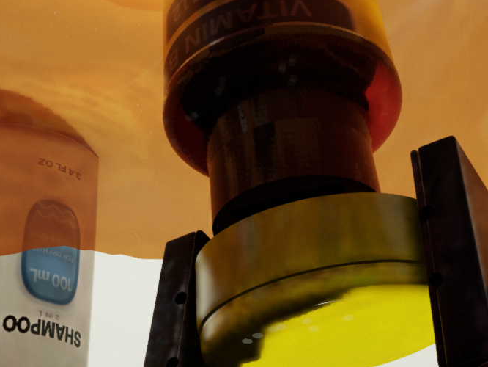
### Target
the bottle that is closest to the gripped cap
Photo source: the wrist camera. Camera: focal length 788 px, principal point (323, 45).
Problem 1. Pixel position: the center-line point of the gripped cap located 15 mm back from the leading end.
(337, 346)

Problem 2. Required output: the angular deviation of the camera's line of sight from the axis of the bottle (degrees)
62 degrees

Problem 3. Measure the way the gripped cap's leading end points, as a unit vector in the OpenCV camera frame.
[-0.17, -0.79, 0.58]

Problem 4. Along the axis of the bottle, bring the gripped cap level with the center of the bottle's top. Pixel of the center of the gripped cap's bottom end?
(309, 171)

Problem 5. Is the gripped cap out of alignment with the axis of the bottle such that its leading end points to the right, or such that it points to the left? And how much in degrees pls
left, 2 degrees

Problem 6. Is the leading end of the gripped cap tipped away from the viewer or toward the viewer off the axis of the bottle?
toward

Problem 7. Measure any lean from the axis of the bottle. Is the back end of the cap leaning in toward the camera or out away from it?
away

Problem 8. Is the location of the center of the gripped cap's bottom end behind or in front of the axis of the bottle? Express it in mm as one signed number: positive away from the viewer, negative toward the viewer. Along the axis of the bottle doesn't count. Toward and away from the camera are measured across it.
-17

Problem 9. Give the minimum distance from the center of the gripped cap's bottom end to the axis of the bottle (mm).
18 mm
